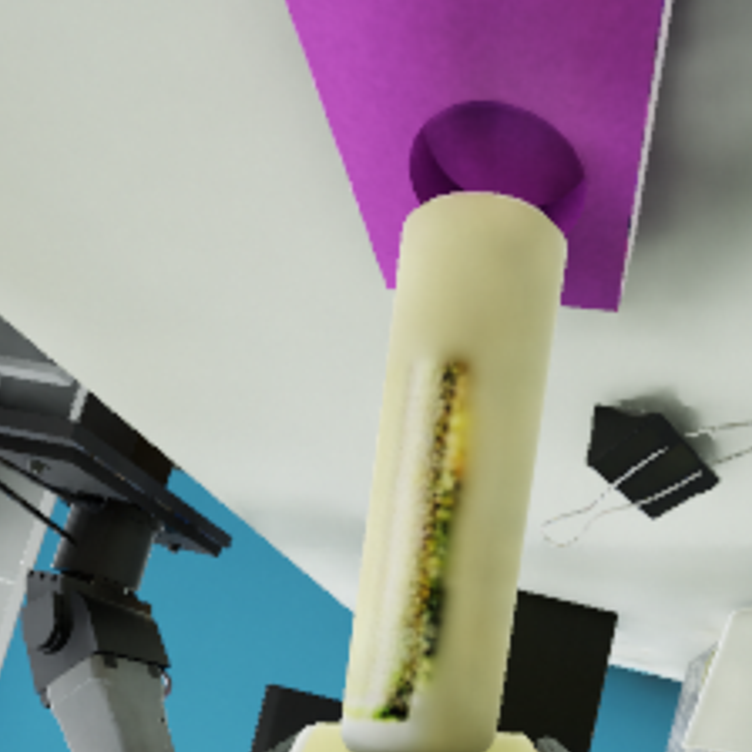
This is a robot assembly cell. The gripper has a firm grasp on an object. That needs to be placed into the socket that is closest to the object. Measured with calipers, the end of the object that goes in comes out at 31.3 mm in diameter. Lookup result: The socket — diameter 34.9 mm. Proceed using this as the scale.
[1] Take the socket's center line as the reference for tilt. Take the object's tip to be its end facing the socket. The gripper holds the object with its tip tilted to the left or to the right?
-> The tip is tilted to the left.

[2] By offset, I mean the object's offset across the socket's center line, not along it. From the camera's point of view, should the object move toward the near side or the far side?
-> Toward the far side.

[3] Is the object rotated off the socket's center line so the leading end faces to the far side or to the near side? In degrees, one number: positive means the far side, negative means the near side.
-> -13

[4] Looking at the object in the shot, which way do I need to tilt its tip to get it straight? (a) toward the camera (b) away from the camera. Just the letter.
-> b

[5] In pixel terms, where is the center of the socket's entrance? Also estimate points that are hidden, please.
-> (496, 187)

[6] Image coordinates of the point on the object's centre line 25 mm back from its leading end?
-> (469, 368)

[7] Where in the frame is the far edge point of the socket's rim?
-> (480, 250)

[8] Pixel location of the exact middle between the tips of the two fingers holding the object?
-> (422, 728)

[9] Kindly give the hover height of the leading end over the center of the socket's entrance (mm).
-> 11.9 mm

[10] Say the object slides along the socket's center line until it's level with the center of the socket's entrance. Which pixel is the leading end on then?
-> (496, 175)

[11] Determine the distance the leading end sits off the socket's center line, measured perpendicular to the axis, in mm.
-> 2.7 mm
